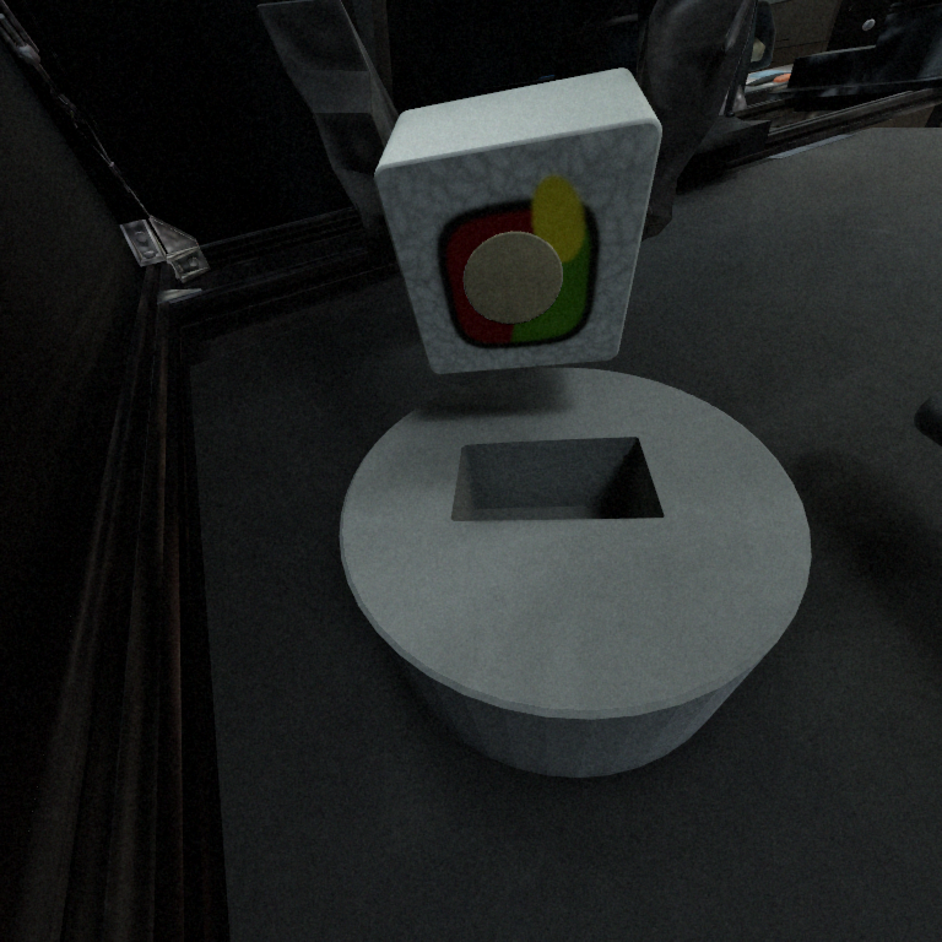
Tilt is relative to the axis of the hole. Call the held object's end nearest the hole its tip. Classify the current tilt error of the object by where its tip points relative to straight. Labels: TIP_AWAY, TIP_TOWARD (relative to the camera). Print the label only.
TIP_AWAY

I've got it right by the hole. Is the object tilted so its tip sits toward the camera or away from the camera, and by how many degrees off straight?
Tip away from the camera, 12.2°

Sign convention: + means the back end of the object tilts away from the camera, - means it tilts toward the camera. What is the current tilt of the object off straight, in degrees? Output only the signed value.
-12.2

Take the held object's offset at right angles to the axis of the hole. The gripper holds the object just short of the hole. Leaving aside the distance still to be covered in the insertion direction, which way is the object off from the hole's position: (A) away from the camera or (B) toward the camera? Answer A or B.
A

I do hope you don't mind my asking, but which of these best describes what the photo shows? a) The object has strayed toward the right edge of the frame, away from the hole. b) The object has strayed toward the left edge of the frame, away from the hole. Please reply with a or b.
b
